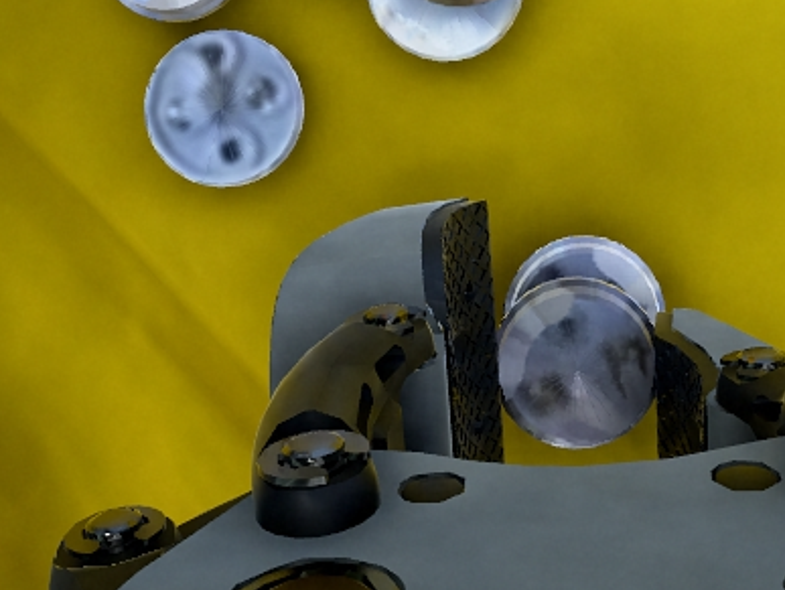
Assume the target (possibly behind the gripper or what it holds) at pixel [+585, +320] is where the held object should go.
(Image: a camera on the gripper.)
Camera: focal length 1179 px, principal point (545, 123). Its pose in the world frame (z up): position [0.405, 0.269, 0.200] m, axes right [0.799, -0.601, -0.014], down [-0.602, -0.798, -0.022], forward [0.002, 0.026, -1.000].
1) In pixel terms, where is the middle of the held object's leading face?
(576, 359)
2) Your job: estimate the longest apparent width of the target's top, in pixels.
148 px
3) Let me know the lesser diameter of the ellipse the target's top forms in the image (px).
147 px
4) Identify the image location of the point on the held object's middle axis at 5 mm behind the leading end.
(576, 367)
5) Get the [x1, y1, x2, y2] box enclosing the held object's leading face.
[492, 276, 659, 441]
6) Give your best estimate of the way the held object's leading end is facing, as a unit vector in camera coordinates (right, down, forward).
[0.01, -0.04, 1.00]
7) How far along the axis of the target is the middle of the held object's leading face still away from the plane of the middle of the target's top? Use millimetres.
Hard to tell from nearly end-on: probably 0 to 16 mm. A side view would help.
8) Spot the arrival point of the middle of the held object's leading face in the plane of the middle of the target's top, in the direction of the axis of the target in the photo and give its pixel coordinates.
(575, 355)
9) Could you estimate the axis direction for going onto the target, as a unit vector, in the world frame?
[0.00, 0.00, -1.00]
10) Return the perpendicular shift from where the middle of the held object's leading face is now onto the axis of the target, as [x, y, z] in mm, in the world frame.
[4.4, 3.5, 0.0]
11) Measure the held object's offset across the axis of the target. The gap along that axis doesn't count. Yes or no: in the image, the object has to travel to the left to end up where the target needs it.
No
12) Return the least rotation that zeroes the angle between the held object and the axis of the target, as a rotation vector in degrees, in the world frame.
[-3, 2, 0]
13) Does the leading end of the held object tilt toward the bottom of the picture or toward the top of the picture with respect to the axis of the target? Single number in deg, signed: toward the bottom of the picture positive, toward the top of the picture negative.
-4
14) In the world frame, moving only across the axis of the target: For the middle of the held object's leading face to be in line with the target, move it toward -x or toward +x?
+x
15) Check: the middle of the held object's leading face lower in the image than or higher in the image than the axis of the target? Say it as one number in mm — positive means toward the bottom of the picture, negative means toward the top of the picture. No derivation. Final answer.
5
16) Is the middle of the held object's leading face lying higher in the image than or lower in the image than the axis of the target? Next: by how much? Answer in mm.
lower, 5 mm
